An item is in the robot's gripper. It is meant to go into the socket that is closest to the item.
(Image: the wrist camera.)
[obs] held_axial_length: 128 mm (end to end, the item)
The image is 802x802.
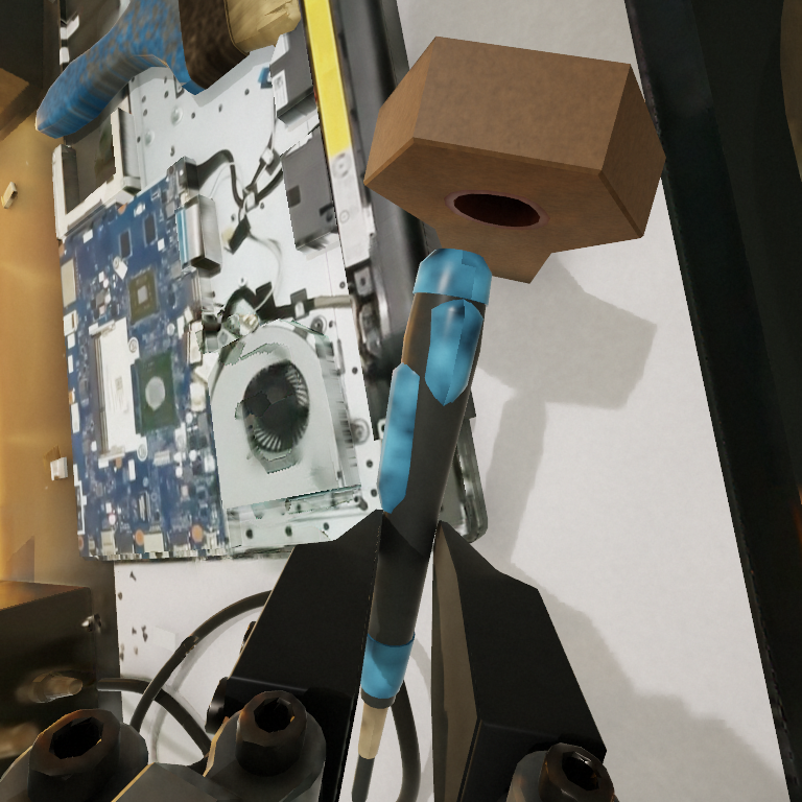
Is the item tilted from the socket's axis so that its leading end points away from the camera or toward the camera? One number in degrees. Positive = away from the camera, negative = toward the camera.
-1

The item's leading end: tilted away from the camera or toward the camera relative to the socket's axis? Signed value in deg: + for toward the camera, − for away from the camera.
1

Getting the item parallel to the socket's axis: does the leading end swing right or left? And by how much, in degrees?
right, 3°

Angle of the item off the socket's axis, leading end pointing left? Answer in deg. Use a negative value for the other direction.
3

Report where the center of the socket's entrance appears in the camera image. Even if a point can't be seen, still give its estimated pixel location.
[496, 211]

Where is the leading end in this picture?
[458, 254]

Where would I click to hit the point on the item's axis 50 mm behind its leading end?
[414, 492]

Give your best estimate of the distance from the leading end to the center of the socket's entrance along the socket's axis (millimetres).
9.8 mm

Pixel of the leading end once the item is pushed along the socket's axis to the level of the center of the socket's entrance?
[471, 205]

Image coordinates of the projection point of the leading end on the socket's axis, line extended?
[484, 260]

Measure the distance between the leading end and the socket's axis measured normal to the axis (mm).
5.2 mm
